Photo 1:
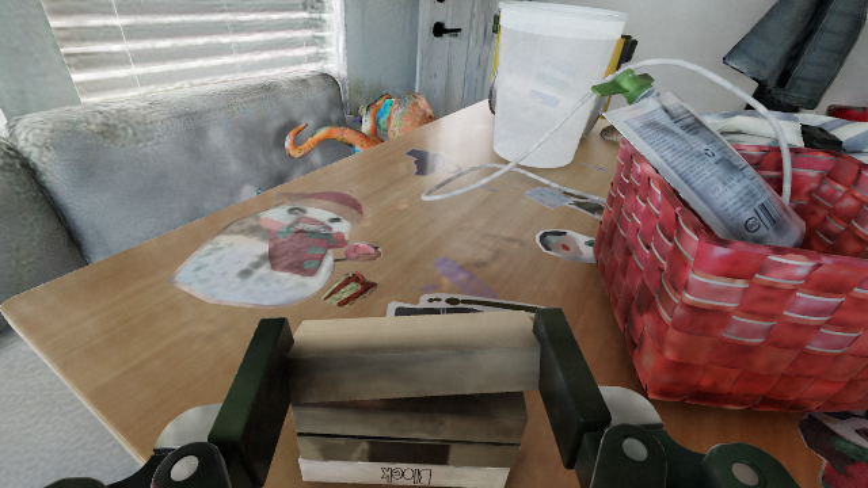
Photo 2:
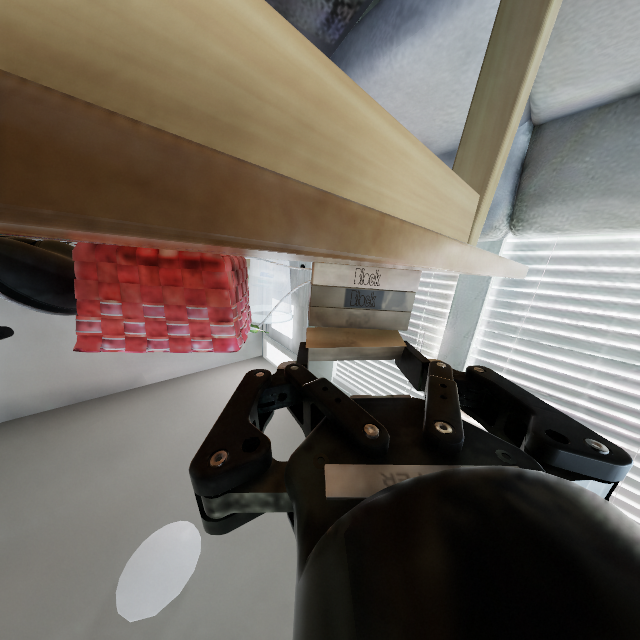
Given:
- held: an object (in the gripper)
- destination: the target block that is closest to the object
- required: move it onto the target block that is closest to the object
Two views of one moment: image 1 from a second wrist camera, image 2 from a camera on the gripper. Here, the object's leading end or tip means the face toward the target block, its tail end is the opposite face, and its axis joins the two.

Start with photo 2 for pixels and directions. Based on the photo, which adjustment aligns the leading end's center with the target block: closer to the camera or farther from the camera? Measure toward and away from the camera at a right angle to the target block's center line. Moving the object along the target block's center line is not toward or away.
farther

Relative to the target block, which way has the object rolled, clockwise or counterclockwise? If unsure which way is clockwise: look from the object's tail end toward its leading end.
counterclockwise

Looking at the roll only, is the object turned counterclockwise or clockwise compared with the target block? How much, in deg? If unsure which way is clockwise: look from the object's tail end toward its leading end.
3° counterclockwise

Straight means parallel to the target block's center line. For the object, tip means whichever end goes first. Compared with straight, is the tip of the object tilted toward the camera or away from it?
The tip is tilted 21° toward the camera.
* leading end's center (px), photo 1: (416, 373)
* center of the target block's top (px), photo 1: (412, 379)
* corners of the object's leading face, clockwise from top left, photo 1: (307, 359), (523, 348), (545, 390), (285, 404)
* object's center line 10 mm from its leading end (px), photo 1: (415, 345)
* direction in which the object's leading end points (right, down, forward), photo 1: [0.03, 0.97, 0.25]
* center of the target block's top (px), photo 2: (355, 323)
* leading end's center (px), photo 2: (354, 336)
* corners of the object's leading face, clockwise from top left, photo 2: (306, 327), (395, 325), (407, 346), (305, 347)
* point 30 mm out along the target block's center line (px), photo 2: (350, 358)
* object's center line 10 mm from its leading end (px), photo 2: (352, 345)
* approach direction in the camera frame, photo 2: [0.08, -0.96, -0.27]
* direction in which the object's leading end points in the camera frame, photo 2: [0.01, -0.81, -0.59]
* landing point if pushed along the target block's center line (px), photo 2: (355, 325)
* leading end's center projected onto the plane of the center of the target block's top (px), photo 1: (415, 391)

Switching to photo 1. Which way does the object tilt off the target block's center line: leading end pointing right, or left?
right

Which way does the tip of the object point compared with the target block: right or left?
Right
